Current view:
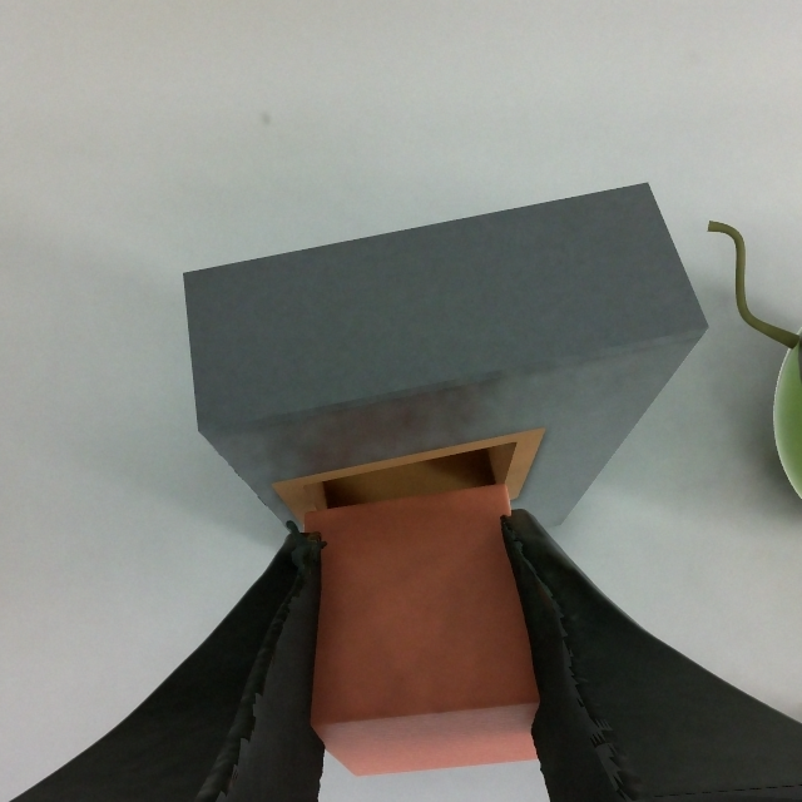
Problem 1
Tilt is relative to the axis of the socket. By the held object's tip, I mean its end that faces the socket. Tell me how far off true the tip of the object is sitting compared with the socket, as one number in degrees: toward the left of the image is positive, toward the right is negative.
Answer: -7.4°
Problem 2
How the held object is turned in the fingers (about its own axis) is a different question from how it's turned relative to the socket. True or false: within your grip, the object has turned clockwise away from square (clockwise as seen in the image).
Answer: False
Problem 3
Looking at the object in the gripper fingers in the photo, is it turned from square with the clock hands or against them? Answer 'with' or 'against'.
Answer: against
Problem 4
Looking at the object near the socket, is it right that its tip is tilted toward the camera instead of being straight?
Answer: No
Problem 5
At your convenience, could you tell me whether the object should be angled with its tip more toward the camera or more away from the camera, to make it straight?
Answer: Toward
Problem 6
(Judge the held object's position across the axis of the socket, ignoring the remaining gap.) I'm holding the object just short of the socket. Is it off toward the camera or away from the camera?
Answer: It's off away from the camera.
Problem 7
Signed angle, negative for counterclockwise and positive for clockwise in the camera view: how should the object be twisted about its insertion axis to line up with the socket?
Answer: 7.4°
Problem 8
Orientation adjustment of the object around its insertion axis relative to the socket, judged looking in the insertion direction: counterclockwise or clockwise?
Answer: clockwise
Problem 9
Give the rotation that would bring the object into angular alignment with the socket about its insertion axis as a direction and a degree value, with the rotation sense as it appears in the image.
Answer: clockwise 7.4 deg
